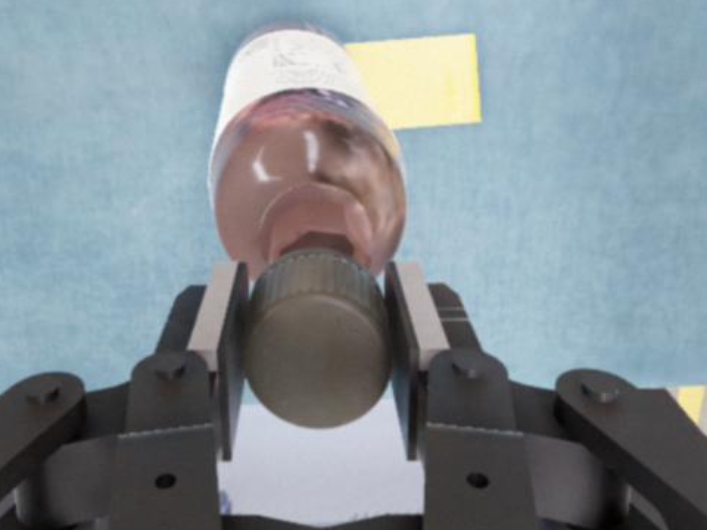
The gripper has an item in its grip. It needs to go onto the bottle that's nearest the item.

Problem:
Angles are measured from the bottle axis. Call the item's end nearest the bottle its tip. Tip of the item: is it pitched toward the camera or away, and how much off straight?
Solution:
Away, 2°
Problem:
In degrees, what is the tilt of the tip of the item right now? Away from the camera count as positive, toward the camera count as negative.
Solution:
+2°
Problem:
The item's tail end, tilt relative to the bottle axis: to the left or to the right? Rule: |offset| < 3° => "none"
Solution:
left
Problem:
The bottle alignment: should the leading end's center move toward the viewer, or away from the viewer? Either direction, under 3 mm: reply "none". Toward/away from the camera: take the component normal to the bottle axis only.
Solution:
none
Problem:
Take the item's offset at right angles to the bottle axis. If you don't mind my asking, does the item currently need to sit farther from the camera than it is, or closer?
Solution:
farther
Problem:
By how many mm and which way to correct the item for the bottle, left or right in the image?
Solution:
2 mm right
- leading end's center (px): (317, 313)
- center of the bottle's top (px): (320, 271)
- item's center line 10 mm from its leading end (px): (317, 337)
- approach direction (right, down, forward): [-0.05, -0.29, 0.95]
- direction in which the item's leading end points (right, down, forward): [0.02, -0.26, 0.96]
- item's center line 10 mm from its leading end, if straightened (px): (321, 339)
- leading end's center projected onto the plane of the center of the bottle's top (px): (311, 270)
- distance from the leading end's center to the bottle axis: 2 mm
